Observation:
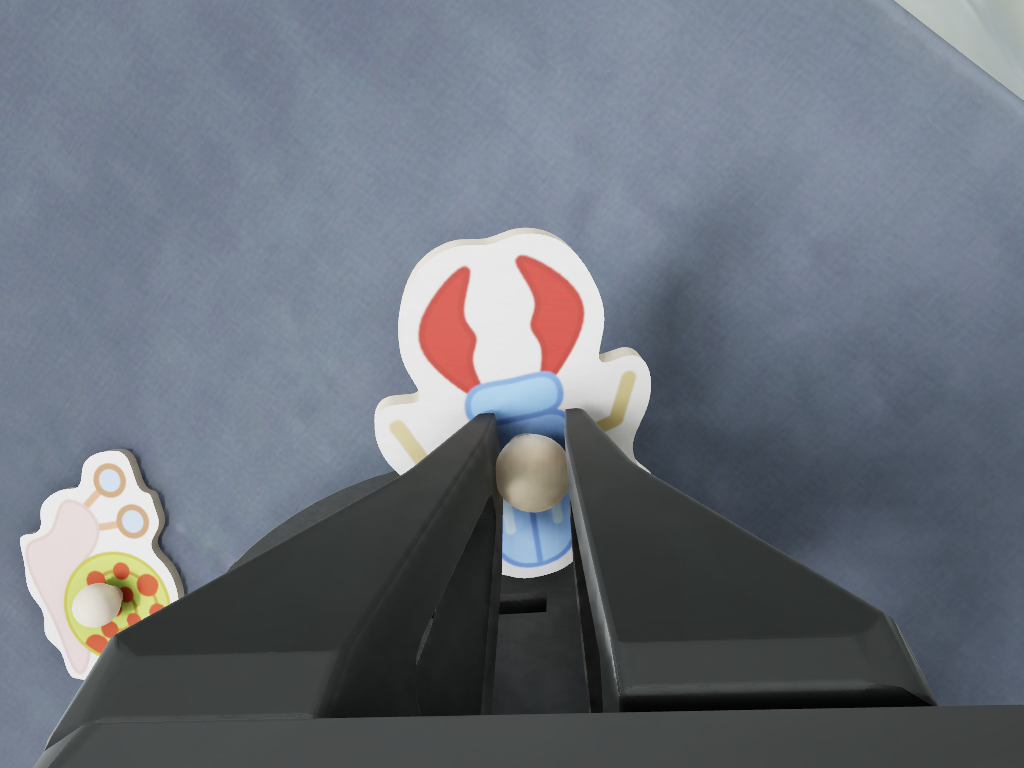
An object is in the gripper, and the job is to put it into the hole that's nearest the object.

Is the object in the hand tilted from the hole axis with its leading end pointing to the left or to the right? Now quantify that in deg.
0 deg
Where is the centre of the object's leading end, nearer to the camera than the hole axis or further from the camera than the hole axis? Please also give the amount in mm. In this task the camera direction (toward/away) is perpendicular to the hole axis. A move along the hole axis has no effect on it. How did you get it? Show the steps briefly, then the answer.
Leading end at (541, 571), hole at (422, 608)
Gap along the axis ≈ 7.0 mm
Pushed straight in, it lands at (545, 597)
Its miss has a component of 19.7 px nearer to the camera
Scale that way ≈ 3.75 px/mm
Offset = 19.7 / 3.75 = 5.3 mm
Answer: Nearer, 5.3 mm
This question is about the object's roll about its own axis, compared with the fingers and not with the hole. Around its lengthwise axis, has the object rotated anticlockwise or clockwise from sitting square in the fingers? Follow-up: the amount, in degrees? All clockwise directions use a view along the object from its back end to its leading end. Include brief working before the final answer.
Across its leading end, its midline runs from (453, 592) to (626, 551)
Square in the fingers, that would run from (453, 578) to (630, 564)
So it's rolled about 13° anticlockwise
Answer: Anticlockwise, 13 deg
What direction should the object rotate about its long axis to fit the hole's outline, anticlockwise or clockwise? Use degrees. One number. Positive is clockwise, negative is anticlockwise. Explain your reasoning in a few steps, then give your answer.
Across its leading end, its midline runs from (453, 592) to (626, 551)
Matched to the hole, that would run from (454, 577) to (630, 565)
So it's rolled about 14° anticlockwise
Answer: 14
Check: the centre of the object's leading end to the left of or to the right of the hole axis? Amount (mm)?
Right, 24.0 mm
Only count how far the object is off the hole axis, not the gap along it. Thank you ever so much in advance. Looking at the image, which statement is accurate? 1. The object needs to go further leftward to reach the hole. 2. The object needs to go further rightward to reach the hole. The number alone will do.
1
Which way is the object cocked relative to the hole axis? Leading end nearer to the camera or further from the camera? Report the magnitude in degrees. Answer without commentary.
Nearer, 2 deg
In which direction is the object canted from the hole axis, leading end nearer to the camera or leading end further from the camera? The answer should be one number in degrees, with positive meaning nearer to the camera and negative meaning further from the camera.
2
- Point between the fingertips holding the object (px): (532, 442)
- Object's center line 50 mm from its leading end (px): (502, 335)
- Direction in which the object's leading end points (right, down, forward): [0.14, 0.87, 0.46]
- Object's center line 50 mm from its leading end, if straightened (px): (502, 340)
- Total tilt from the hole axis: 2 deg
